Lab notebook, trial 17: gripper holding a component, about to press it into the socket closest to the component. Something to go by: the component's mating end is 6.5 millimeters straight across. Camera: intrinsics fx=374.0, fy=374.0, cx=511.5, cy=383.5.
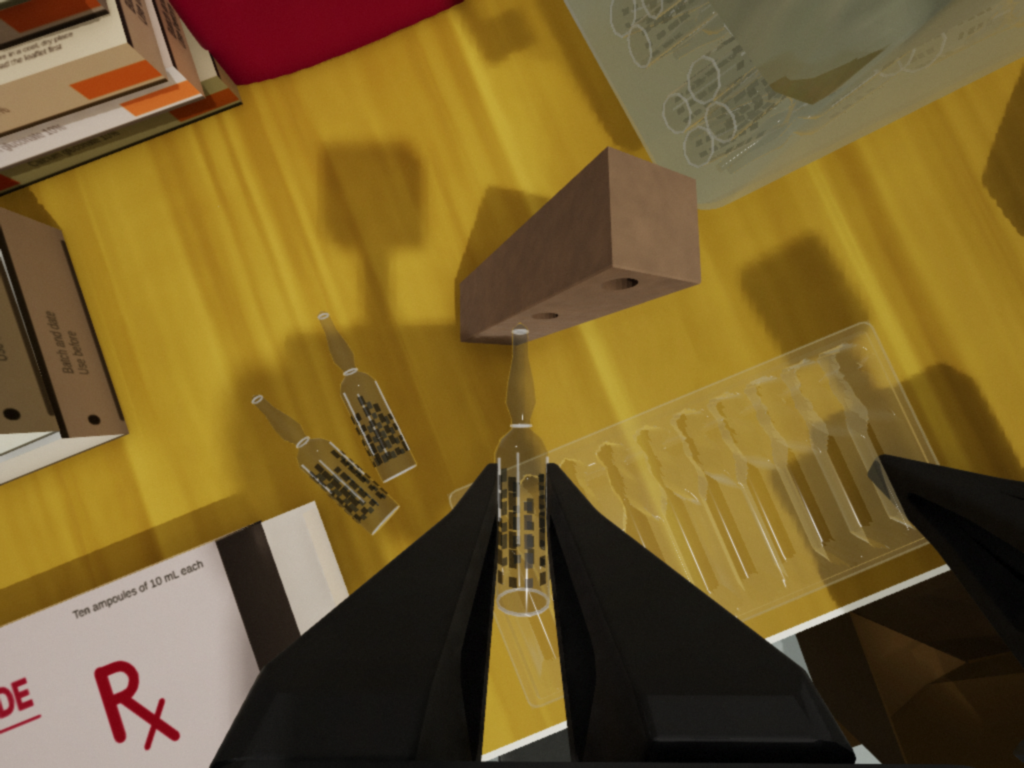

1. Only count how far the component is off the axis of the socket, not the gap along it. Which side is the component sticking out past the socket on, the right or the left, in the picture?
left
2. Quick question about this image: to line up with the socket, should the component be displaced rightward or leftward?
It should be displaced rightward.
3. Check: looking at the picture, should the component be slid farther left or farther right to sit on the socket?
Farther right
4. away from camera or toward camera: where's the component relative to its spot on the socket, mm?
toward camera, 5.2 mm
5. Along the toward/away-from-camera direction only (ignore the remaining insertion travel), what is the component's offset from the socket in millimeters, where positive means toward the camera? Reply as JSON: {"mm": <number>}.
{"mm": 5.2}
